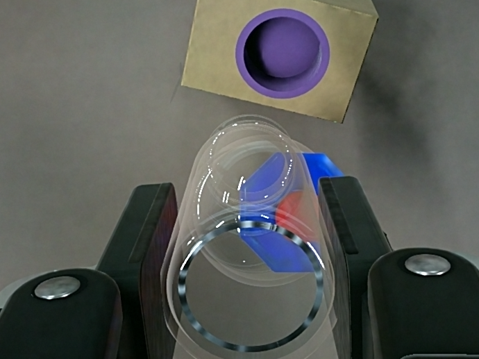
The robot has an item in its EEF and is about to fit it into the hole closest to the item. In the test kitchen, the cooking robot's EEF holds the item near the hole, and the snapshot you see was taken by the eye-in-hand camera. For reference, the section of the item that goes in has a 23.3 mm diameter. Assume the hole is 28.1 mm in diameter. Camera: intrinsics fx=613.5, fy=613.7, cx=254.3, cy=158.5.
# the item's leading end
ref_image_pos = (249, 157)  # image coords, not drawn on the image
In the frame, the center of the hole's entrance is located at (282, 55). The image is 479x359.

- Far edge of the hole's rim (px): (279, 91)
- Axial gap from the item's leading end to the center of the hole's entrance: 72.6 mm
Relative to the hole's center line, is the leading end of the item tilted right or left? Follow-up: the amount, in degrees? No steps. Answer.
2° left
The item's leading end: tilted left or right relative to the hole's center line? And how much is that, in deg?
2° left
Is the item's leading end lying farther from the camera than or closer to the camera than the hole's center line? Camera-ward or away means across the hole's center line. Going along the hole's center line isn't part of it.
Farther
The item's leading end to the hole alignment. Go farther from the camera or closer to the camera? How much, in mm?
2.4 mm closer
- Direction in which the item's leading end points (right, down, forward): [-0.01, -0.27, 0.96]
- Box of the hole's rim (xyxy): [243, 16, 321, 91]
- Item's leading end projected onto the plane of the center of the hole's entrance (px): (260, 60)
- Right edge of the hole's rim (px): (321, 57)
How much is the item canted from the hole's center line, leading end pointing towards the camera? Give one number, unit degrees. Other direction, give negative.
-13
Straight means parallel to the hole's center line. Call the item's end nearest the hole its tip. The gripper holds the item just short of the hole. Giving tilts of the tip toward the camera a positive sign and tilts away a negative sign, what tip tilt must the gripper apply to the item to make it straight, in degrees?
+13°
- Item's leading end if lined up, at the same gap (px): (280, 151)
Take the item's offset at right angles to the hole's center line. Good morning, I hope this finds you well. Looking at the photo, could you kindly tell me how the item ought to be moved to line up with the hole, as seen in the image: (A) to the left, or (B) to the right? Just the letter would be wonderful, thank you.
B
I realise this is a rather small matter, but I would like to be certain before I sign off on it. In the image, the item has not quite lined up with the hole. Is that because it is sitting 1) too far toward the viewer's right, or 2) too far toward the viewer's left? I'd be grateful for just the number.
2
